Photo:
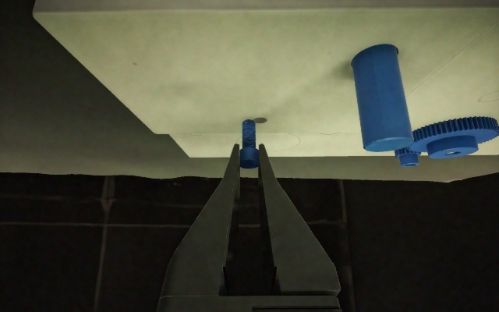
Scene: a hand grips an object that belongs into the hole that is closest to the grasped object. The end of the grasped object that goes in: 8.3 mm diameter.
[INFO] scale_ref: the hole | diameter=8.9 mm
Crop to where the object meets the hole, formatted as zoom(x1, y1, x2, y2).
zoom(200, 90, 300, 190)
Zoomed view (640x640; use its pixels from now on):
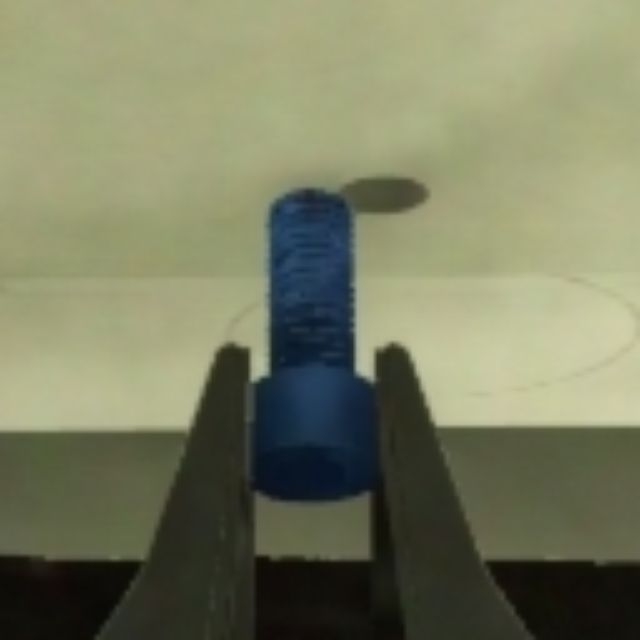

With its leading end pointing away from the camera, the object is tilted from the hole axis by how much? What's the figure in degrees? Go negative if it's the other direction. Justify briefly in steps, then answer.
If it were straight, the object would be seen about 67° from end-on
It's seen about 55° from end-on
Its tail end leans 67 - 55 = 12° nearer to the camera, so its leading end points further from the camera
Final answer: 12

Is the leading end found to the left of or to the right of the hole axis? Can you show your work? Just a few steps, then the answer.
Leading end at [310, 213], hole at [382, 197]
Gap along the axis ≈ 2.2 mm
Pushed straight in, it lands at [310, 193]
Its miss has a component of 72.1 px to the left
Scale that way ≈ 10.21 px/mm
Offset = 72.1 / 10.21 = 7.1 mm
Final answer: left

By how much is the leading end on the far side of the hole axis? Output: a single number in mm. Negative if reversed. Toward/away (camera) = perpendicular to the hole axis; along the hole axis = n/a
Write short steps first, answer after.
Leading end at [310, 213], hole at [382, 197]
Gap along the axis ≈ 2.2 mm
Pushed straight in, it lands at [310, 193]
Its miss has a component of 5.2 px nearer to the camera
Scale that way ≈ 4.15 px/mm
Offset = 5.2 / 4.15 = 1.3 mm
Final answer: -1.3

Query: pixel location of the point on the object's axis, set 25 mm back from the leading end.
[314, 441]

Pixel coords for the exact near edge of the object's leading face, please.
[309, 188]

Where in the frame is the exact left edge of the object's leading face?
[267, 214]

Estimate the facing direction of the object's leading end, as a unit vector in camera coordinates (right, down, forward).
[-0.02, -0.89, 0.46]

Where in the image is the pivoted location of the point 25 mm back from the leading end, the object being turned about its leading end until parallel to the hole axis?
[312, 460]

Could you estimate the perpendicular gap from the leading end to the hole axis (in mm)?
7.2 mm
